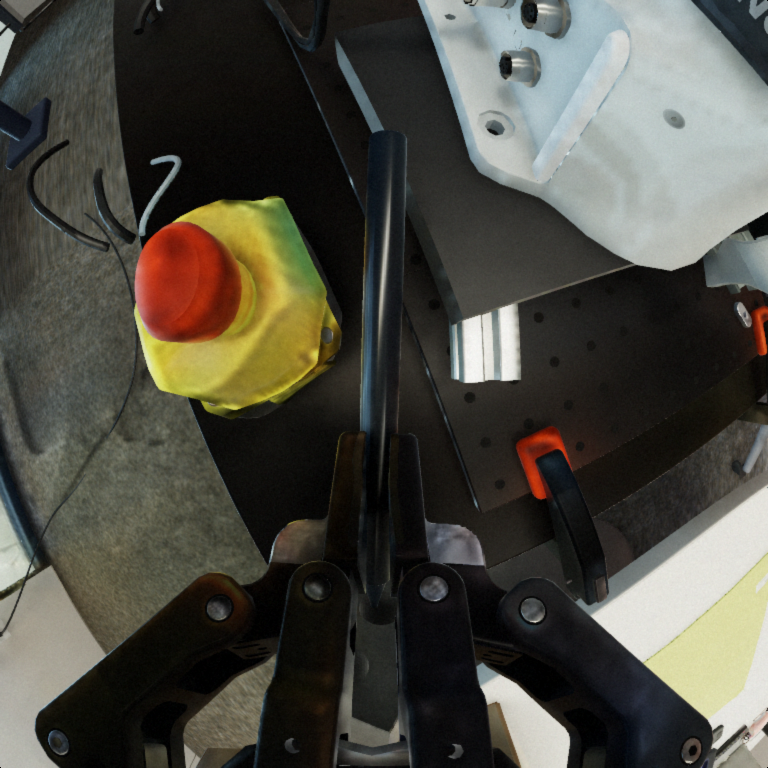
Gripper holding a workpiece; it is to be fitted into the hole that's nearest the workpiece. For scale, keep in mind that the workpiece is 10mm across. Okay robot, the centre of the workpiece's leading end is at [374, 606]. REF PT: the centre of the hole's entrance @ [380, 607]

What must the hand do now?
Swing the workpiece's back end 10° toward the camera, pivoting on its leading end. Move the workpiece 2.4 mm right. Then slide it straight in.
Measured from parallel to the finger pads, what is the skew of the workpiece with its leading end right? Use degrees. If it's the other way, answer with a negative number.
-1
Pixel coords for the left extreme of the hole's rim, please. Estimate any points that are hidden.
[358, 606]
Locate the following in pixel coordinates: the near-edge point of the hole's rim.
[380, 625]
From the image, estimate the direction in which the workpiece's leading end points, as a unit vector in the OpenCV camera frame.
[-0.03, 0.98, 0.20]
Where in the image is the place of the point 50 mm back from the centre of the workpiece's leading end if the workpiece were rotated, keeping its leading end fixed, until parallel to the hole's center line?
[375, 496]
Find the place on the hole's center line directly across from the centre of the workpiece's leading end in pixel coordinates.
[381, 602]
